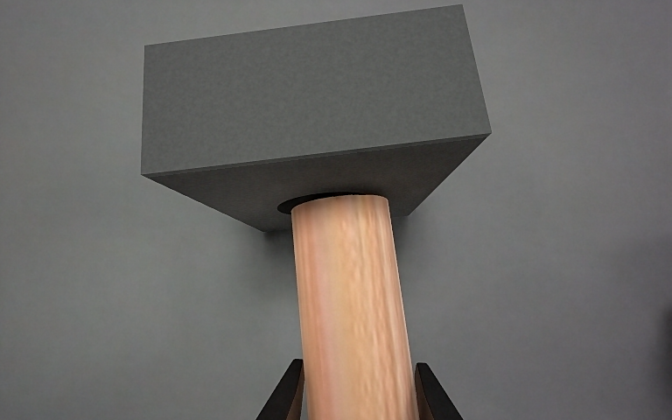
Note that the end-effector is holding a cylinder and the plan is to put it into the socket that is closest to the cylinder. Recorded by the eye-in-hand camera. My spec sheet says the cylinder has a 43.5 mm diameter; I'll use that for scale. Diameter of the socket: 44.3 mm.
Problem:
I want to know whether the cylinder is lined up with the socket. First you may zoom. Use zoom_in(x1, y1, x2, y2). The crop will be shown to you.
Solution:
zoom_in(140, 60, 500, 420)
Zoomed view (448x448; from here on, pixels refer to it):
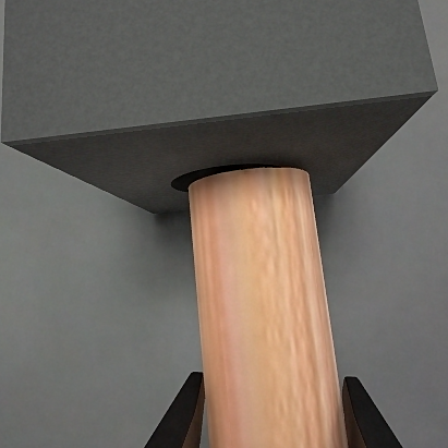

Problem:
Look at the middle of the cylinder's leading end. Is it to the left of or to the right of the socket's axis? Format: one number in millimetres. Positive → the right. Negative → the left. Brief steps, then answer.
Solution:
Leading end at [248, 182], socket at [230, 180]
Gap along the axis ≈ 2.4 mm
Pushed straight in, it lands at [247, 176]
Its miss has a component of 17.6 px to the right
Scale that way ≈ 2.7 px/mm
Offset = 17.6 / 2.7 = 6.5 mm
Answer: 6.5

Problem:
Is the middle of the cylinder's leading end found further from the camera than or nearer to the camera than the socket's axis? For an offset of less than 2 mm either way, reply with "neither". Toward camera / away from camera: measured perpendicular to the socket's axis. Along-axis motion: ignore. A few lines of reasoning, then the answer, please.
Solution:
Leading end at [248, 182], socket at [230, 180]
Gap along the axis ≈ 2.4 mm
Pushed straight in, it lands at [247, 176]
Its miss has a component of 2.7 px nearer to the camera
Scale that way ≈ 0.62 px/mm
Offset = 2.7 / 0.62 = 4.4 mm
Answer: nearer
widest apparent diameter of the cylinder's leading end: 121 px
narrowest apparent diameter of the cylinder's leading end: 25 px
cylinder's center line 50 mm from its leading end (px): [264, 326]
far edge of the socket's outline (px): [232, 192]
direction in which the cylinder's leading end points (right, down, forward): [-0.11, -0.98, 0.19]
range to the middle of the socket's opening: 14.2 cm
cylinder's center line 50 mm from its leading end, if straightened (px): [264, 327]
